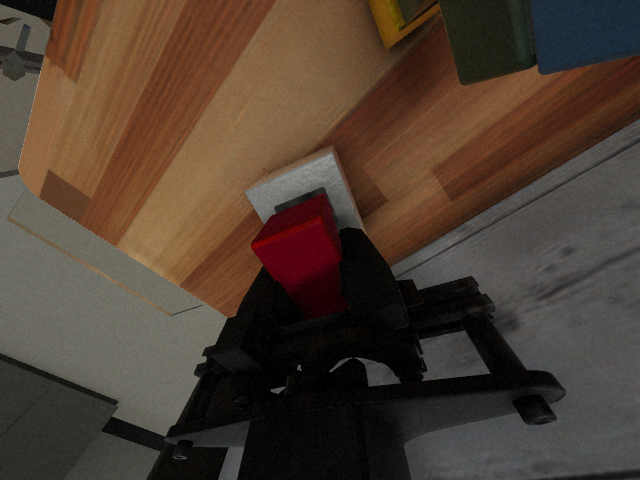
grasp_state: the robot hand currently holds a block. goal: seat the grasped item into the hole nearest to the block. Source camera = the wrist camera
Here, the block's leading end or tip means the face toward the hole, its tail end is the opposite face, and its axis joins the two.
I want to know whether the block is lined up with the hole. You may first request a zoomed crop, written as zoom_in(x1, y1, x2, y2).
zoom_in(210, 130, 420, 340)
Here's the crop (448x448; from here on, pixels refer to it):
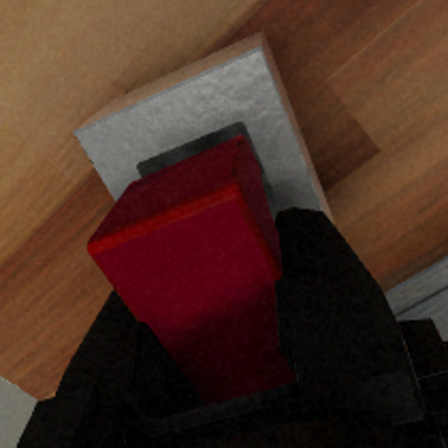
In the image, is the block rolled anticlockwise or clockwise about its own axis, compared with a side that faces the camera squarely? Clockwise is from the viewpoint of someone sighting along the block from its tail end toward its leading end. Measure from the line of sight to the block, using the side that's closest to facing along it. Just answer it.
anticlockwise
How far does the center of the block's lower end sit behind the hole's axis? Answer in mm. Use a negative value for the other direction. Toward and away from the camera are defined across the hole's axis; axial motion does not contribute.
-2.6
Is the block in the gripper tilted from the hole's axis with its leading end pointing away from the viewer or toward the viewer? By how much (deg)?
0°
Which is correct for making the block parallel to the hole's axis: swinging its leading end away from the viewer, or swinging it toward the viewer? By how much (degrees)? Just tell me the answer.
0°
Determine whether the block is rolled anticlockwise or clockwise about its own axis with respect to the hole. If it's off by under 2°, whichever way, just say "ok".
ok
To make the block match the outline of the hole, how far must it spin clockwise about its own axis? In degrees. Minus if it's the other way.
1
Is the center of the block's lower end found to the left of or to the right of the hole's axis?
right
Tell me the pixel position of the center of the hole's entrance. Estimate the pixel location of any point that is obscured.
(234, 238)
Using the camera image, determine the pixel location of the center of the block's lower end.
(238, 258)
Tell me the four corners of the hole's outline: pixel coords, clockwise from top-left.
(134, 164), (242, 119), (320, 301), (227, 328)
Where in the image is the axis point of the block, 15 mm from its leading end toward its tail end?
(235, 295)
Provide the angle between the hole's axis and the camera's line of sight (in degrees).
31°
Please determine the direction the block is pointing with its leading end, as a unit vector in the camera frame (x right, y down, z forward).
[0.06, -0.50, 0.86]
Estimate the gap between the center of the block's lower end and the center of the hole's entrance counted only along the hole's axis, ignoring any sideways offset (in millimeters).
14.1 mm
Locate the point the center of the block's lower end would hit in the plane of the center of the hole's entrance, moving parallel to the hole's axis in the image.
(242, 231)
